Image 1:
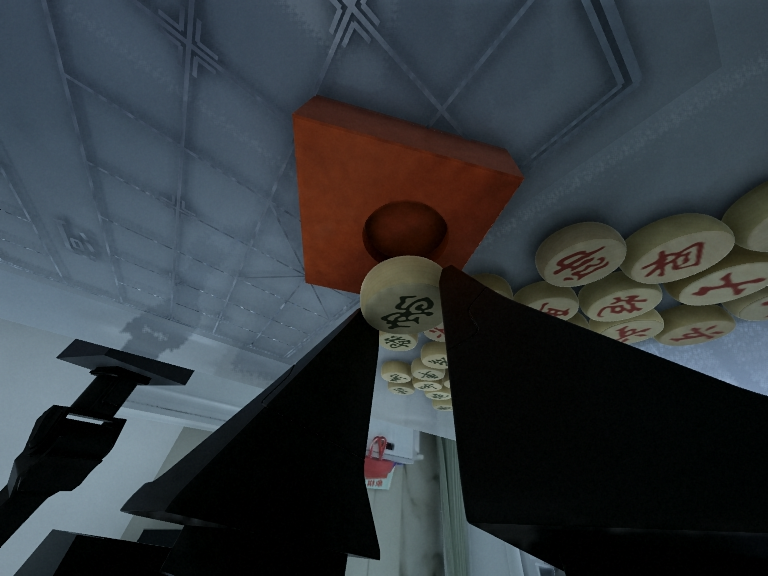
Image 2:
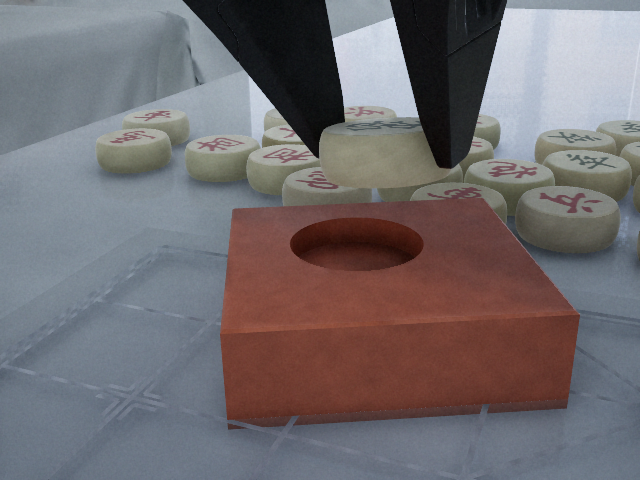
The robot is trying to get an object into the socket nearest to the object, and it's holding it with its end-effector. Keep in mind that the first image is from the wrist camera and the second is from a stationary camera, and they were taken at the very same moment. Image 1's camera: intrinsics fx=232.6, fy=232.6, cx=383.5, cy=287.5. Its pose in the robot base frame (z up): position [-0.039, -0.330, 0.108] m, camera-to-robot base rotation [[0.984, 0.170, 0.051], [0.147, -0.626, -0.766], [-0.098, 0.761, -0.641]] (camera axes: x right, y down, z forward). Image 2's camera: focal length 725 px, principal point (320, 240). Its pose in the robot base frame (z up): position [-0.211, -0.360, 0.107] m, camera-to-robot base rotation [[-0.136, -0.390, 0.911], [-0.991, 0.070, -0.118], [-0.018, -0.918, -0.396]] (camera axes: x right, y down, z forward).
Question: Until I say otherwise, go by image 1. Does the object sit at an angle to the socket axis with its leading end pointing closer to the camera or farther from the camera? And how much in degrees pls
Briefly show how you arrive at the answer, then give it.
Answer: If it were straight, the object would be seen about 49° from end-on
It's seen about 49° from end-on
Its tail end leans 49 - 49 = 0°
Answer: 0°

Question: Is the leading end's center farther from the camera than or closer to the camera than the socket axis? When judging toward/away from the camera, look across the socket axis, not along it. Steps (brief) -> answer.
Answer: Image 1: leading end at (404, 286), socket at (404, 240)
Image 2: leading end at (387, 174), socket at (356, 242)
Let g be the gap along the axis, d the offset away from image 1's camera, and s the offset to the right in image 1
s ≈ 1.2 mm
In image 1 it looks 18.7 mm out along the axis: 0.62 g + 0.79 d - 0.01 s = 18.7
In image 2 it looks 18.5 mm out along the axis: 0.92 g + 0.14 d + 0.37 s = 18.5
Solving: g = 18.2 mm, d = 9.4 mm
Answer: farther

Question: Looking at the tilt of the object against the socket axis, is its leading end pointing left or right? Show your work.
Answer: Leading end at (404, 286)
10 mm back along its center line: (406, 305)
If it were straight, that would be at (403, 305)
The difference has a component of 3.3 px right
At about 2.59 px/mm, that's 3.3 / 2.59 = 1.3 mm
Its tail end leans asin(1.3 / 10) = 7° that way, so its leading end points left
Answer: left

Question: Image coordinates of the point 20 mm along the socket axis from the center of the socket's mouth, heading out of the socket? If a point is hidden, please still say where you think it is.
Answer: (402, 273)

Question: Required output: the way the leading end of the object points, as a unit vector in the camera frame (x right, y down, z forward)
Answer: [-0.03, -0.75, 0.66]

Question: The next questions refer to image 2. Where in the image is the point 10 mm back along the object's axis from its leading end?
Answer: (385, 138)

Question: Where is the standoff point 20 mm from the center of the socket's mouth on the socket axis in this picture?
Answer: (356, 173)

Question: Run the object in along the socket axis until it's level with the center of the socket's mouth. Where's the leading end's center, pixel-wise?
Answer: (386, 235)

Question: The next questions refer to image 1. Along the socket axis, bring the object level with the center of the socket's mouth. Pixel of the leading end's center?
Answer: (406, 256)
